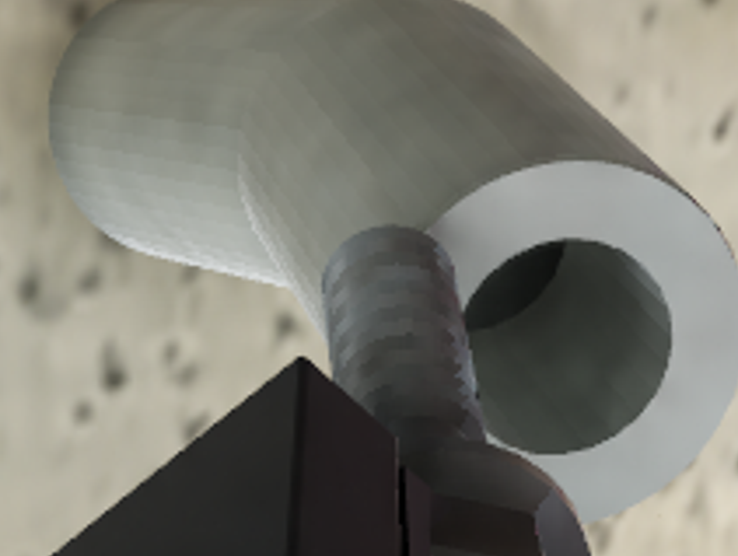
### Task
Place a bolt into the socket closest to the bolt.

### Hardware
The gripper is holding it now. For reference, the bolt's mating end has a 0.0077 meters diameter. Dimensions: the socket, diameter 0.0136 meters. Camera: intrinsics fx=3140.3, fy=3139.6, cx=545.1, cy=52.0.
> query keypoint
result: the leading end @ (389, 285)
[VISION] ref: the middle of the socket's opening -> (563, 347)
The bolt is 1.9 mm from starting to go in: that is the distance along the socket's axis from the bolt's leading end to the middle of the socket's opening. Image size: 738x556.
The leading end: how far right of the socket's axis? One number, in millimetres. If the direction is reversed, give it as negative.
-11.1
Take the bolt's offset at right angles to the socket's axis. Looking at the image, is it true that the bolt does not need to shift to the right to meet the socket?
No
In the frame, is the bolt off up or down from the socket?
up
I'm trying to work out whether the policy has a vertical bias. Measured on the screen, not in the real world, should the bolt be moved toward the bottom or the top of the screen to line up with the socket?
Bottom
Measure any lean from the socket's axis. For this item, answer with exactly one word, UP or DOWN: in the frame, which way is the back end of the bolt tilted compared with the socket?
DOWN
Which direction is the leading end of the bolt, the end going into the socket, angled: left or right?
right
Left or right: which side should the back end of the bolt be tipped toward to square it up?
Right
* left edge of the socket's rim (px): (452, 358)
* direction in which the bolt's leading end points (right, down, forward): [-0.12, -0.40, 0.91]
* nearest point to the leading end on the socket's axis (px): (572, 358)
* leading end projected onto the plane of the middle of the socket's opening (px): (381, 274)
